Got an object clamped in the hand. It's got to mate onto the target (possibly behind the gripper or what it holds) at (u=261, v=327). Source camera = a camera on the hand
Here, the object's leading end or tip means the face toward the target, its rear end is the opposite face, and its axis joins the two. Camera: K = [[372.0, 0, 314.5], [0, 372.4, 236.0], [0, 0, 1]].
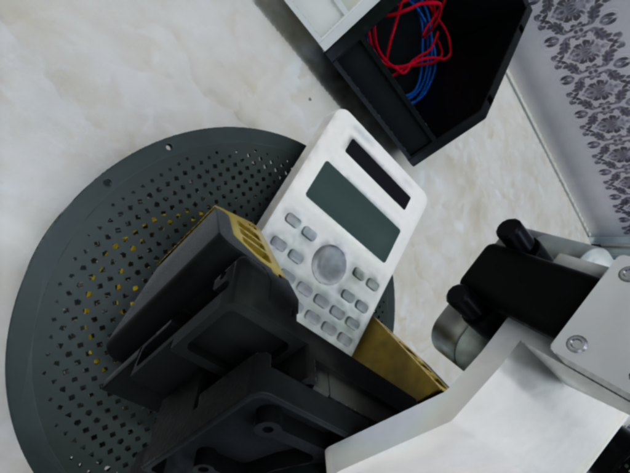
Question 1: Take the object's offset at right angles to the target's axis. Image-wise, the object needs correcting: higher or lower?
Lower

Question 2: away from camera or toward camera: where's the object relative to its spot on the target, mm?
away from camera, 11 mm

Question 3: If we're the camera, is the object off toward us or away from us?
away from us

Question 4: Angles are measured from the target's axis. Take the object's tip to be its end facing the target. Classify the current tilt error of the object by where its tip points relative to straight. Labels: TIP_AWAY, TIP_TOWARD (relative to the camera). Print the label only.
TIP_AWAY
